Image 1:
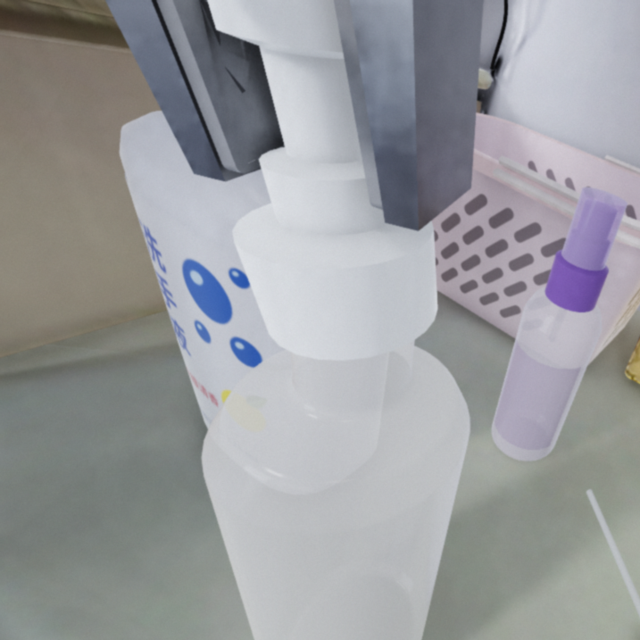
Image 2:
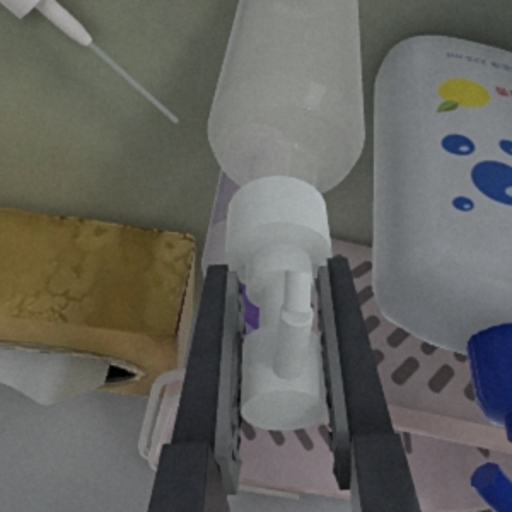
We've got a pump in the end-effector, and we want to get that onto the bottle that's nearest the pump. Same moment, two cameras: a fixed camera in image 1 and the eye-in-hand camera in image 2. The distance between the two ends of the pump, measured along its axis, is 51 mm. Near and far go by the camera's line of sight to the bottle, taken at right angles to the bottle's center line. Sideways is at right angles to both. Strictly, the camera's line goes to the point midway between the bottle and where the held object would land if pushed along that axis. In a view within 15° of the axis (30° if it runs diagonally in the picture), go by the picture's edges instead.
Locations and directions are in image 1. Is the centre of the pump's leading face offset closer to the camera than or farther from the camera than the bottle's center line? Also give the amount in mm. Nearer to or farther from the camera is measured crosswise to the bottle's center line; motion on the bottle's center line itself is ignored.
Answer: 0 mm

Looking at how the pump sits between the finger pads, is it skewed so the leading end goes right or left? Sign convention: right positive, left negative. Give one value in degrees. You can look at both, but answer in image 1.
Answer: 0.7

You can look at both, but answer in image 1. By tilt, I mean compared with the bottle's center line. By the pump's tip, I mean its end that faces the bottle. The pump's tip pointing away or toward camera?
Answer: away

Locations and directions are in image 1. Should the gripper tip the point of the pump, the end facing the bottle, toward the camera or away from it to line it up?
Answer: Toward the camera

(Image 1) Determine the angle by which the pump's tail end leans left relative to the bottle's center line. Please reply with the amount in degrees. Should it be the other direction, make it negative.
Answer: 10.2

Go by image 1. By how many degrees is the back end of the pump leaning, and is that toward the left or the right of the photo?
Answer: 10.2°, toward the left.
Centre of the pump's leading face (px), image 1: (359,311)
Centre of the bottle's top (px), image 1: (355,374)
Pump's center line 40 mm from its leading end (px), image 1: (287,9)
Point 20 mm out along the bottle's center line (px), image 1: (356,281)
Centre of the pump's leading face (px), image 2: (276,211)
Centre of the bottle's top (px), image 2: (282,170)
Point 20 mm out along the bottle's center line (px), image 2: (276,229)
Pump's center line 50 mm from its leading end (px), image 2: (286,404)
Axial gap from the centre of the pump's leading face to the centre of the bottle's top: 14 mm
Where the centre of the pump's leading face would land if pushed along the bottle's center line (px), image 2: (281,170)
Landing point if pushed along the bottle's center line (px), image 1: (358,374)

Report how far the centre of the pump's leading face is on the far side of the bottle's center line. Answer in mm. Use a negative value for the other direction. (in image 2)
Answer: 0

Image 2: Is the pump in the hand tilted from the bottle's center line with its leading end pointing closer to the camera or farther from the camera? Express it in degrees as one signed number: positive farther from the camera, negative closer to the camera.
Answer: 8.7

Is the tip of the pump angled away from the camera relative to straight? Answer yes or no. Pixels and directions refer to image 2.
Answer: yes
